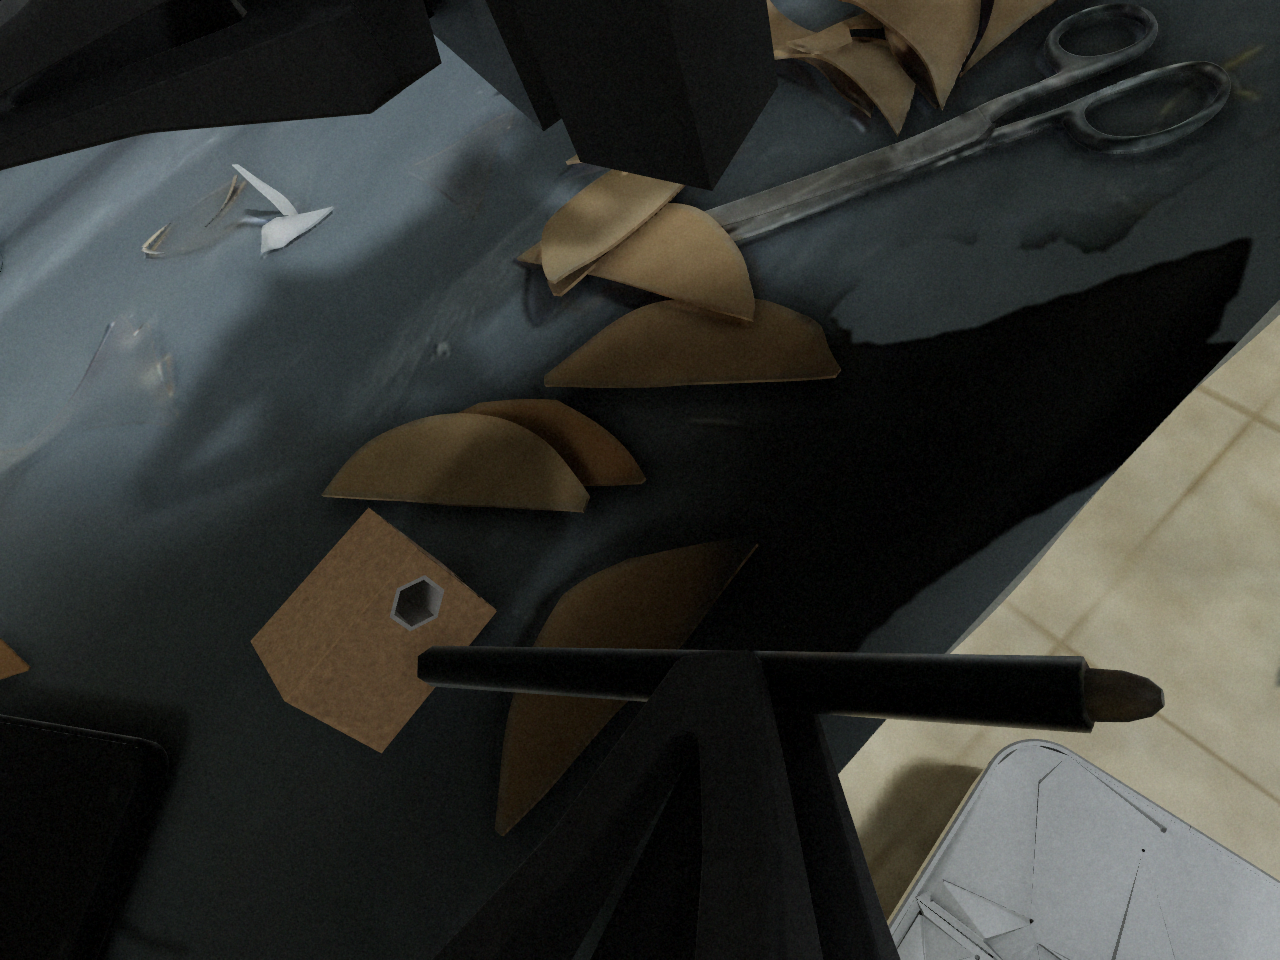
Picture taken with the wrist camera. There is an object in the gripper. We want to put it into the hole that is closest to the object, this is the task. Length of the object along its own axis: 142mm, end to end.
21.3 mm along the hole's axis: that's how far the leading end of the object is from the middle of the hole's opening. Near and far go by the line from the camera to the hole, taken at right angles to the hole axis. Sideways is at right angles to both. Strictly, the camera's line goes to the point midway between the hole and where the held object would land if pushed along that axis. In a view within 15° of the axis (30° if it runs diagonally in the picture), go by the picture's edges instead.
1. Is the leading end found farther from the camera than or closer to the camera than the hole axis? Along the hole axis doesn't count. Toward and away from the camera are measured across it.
Farther
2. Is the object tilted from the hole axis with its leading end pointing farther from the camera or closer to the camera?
Farther
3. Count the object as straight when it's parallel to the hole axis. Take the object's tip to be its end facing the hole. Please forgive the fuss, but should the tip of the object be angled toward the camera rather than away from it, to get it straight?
Yes
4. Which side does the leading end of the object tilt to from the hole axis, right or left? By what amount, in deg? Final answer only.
Left, 23.4°
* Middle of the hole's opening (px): (417, 603)
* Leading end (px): (430, 665)
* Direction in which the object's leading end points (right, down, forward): [-0.75, 0.12, 0.65]
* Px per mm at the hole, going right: 4.2
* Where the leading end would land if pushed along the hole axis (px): (395, 628)
